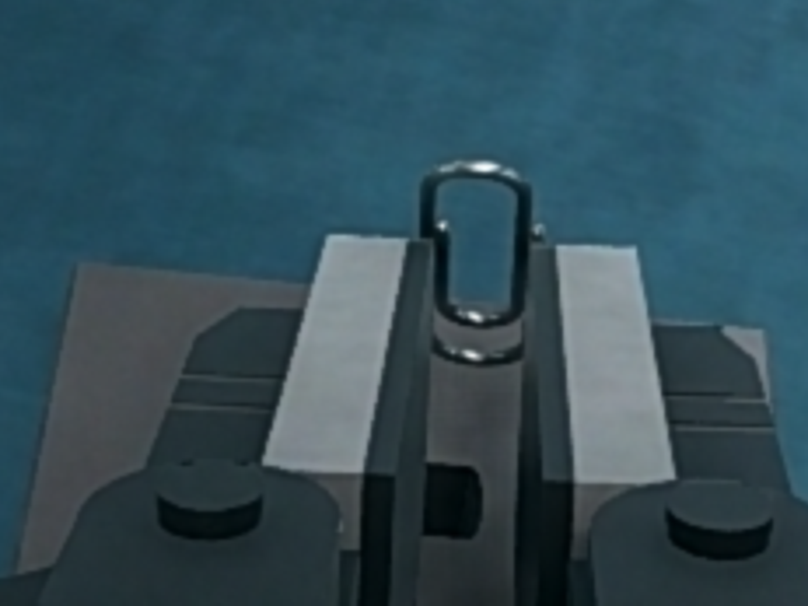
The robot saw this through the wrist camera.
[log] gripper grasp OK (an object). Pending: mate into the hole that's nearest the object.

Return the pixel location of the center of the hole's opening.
(387, 495)
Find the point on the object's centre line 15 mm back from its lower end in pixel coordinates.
(479, 265)
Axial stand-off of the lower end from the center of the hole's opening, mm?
3.3 mm
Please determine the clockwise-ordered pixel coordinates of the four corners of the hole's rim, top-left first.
(295, 450), (483, 467), (482, 540), (288, 523)
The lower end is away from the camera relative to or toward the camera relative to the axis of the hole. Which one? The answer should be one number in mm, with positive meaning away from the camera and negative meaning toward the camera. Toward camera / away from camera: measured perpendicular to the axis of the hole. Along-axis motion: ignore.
+9.9
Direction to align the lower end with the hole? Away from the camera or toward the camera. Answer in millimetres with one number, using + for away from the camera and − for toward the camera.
-9.9
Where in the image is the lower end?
(477, 361)
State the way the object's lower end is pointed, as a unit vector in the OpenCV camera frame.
[-0.04, 0.61, 0.79]
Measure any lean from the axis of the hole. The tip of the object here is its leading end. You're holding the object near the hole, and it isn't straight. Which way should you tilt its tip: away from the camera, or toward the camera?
toward
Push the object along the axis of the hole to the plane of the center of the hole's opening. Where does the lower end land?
(470, 392)
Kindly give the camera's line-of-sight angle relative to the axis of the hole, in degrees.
37.2
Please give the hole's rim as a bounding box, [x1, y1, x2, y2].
[288, 450, 483, 540]
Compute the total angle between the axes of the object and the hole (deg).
17.5
